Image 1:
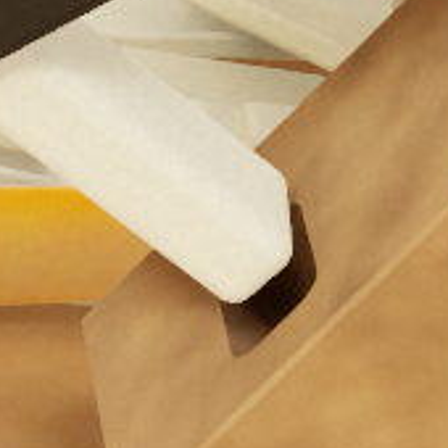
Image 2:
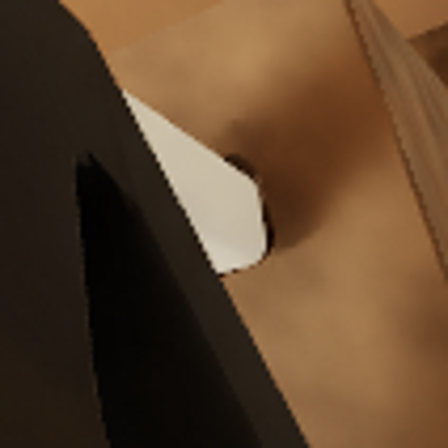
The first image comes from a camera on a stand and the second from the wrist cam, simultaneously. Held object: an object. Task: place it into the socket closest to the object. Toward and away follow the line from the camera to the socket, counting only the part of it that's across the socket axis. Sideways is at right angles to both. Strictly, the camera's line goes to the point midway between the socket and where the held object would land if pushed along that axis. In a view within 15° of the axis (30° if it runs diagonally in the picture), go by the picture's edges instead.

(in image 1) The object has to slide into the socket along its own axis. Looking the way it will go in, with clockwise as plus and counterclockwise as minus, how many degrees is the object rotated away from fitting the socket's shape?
+6°

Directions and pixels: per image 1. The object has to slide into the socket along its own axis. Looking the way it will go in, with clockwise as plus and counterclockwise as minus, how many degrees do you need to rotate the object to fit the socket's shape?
-6°

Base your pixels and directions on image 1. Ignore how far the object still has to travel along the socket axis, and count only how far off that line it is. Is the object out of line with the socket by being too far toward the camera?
No

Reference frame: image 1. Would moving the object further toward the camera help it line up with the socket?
Yes

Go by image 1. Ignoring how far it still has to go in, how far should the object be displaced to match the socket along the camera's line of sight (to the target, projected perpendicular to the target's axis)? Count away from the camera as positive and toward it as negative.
-0.8 mm

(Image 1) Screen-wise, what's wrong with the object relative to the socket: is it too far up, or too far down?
It's too far up on the screen.

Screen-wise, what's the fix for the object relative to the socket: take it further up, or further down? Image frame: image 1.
Take it further down on the screen.

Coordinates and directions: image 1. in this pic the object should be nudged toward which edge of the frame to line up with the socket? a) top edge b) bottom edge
b
